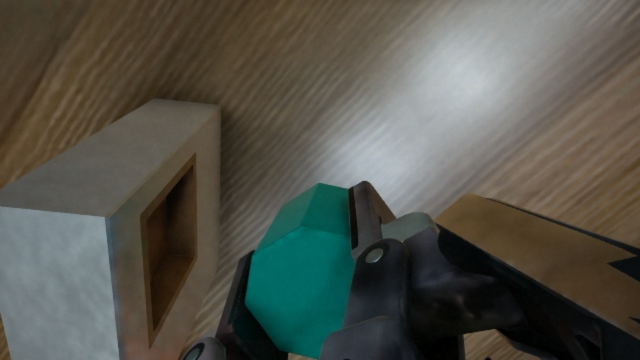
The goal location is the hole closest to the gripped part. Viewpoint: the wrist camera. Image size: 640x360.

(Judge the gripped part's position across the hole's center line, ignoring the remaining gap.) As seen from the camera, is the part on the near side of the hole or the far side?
near

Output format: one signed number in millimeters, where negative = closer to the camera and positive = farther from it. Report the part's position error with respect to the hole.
-15.3

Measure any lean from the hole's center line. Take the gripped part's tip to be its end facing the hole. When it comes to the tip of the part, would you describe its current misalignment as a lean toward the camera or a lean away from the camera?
Away

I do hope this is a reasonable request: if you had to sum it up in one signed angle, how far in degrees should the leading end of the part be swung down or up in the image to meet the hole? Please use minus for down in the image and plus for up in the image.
-7°

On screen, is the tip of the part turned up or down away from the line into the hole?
up
